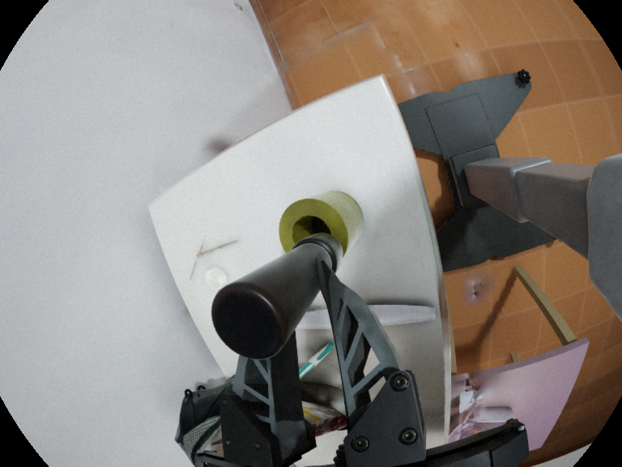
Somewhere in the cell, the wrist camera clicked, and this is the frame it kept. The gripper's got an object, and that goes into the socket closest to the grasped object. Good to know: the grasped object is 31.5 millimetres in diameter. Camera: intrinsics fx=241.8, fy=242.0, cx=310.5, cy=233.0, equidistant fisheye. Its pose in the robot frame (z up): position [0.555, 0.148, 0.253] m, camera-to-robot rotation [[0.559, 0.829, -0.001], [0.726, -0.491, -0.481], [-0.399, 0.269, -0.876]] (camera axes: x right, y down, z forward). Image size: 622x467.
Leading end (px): (322, 252)
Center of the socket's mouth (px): (311, 236)
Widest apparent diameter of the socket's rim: 43 px
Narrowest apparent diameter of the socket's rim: 37 px
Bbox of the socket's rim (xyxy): [292, 215, 331, 256]
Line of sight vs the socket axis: 29°
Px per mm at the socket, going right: 1.2
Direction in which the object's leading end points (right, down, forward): [0.24, -0.11, 0.96]
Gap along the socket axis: 4.9 mm
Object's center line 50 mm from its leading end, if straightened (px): (292, 281)

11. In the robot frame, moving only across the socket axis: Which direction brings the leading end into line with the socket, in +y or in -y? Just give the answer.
-y

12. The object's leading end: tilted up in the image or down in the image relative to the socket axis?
Down

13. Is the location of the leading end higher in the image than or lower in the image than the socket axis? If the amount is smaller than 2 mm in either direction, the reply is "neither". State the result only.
Lower

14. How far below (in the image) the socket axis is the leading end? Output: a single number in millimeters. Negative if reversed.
+10.0

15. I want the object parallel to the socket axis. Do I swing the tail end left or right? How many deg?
Left, 9°

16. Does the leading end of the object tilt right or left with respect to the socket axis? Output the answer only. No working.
Left

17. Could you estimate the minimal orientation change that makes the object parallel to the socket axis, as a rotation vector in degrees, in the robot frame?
[14, 3, 0]

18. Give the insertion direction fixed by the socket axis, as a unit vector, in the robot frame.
[0.00, 0.00, -1.00]

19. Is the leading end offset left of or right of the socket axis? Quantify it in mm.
Right, 11.9 mm

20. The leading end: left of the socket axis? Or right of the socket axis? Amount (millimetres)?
Right, 11.9 mm

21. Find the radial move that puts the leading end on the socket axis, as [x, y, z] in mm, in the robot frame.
[-15.1, -3.3, 0.0]

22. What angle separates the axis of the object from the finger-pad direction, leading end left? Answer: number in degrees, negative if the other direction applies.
0
